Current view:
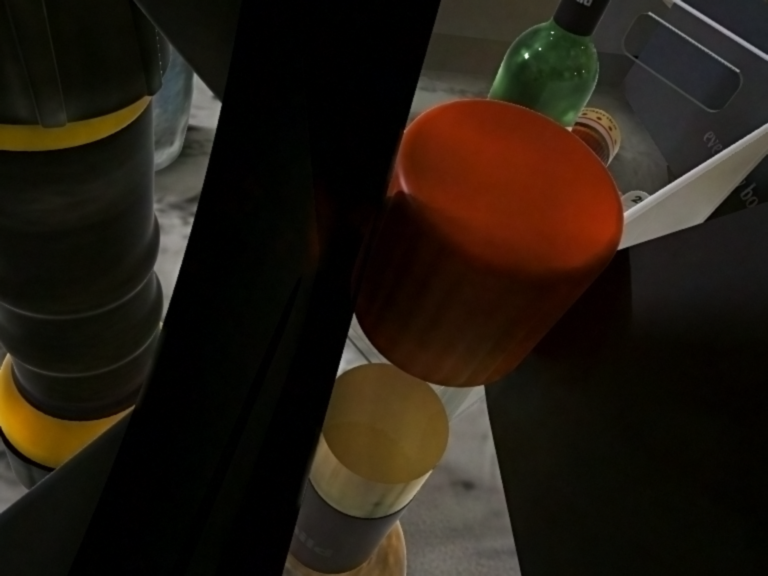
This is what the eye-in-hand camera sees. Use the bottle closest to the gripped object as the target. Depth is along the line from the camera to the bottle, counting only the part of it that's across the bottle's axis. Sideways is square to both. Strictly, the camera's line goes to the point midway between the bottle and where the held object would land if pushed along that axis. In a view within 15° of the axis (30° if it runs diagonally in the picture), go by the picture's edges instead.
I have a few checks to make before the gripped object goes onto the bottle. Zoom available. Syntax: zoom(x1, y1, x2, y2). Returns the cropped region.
zoom(230, 80, 700, 550)
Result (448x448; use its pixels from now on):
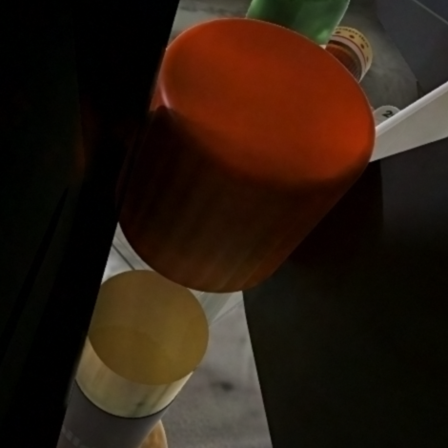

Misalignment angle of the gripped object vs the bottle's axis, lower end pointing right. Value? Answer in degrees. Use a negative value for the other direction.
-2

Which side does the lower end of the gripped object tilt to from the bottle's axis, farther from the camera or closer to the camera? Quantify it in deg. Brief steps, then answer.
If it were straight, the gripped object would be seen about 43° from end-on
It's seen about 38° from end-on
Its rear end leans 43 - 38 = 5° closer to the camera, so its lower end points farther from the camera
Final answer: farther, 5 deg

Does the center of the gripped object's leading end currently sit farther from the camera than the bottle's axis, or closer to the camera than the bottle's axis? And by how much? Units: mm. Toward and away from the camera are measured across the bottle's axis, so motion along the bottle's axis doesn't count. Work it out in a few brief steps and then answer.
Lower end at [204, 209], bottle at [148, 323]
Gap along the axis ≈ 27.7 mm
Pushed straight on, it lands at [152, 311]
Its miss has a component of 12.6 px farther from the camera
Scale that way ≈ 5.33 px/mm
Offset = 12.6 / 5.33 = 2.4 mm
Final answer: farther, 2.4 mm

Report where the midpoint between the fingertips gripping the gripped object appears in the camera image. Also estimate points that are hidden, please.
[176, 207]

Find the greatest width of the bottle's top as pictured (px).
127 px

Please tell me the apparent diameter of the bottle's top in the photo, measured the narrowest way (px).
111 px

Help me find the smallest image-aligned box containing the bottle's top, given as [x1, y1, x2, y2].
[85, 269, 208, 384]

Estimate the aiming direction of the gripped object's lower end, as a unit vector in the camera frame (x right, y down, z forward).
[-0.23, 0.54, 0.81]

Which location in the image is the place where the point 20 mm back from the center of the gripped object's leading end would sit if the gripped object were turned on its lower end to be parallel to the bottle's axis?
[264, 92]

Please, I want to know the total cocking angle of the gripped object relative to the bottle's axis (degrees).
5 deg
